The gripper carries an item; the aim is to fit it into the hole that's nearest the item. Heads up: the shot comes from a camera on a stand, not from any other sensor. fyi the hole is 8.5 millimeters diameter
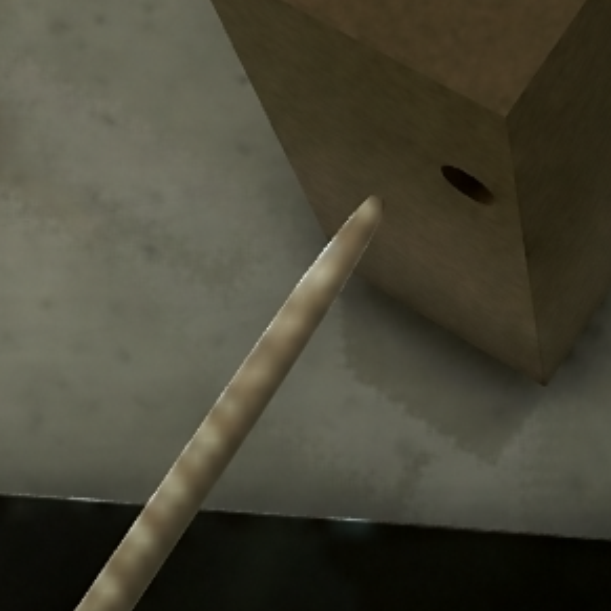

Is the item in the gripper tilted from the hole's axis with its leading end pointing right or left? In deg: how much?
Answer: left, 1°
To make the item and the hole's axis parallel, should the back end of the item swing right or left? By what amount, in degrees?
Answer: left, 1°
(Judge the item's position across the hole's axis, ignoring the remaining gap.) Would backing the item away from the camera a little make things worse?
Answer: No
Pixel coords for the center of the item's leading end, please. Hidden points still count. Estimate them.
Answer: [380, 197]
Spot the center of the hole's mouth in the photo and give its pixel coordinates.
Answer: [468, 185]
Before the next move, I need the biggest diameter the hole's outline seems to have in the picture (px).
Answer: 65 px
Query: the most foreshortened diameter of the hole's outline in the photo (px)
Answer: 19 px
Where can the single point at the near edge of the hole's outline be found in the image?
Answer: [474, 177]
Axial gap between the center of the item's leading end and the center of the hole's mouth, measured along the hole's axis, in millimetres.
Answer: 9 mm
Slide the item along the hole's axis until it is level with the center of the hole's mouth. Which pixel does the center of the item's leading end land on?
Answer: [417, 145]
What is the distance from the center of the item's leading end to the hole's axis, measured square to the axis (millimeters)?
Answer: 9 mm
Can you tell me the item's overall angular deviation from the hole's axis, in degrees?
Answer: 2°
